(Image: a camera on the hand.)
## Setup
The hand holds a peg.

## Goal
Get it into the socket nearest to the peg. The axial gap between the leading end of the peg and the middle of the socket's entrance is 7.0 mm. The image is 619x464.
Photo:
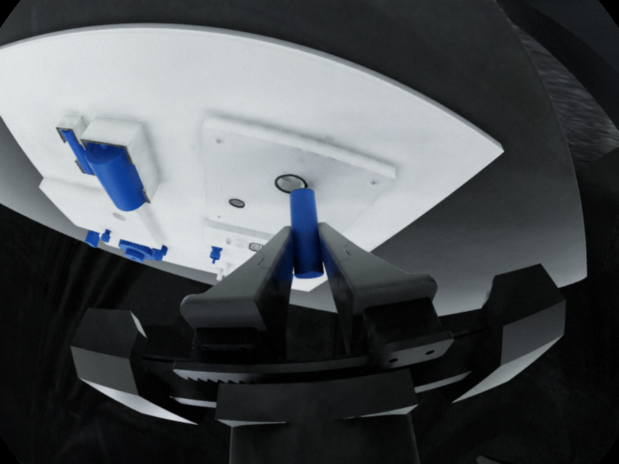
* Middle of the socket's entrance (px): (290, 184)
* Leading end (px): (302, 194)
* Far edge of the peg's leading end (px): (300, 200)
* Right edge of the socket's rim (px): (304, 186)
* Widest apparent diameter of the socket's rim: 27 px
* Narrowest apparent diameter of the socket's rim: 16 px
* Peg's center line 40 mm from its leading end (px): (307, 259)
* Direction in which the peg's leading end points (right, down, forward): [-0.09, -0.92, 0.38]
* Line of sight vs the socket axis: 54°
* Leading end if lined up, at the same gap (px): (289, 194)
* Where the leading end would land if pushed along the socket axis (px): (303, 185)

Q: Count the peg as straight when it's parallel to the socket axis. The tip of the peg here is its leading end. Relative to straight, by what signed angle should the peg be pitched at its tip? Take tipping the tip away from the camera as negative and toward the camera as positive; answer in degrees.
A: -2°

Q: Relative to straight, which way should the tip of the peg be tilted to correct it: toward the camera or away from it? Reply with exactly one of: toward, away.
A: away

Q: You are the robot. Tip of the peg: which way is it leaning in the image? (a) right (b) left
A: b

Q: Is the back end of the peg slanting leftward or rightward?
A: It slants rightward.

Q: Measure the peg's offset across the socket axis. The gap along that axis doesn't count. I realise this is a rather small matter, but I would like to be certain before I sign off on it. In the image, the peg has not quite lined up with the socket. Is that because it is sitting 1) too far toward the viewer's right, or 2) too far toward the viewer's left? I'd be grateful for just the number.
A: 1
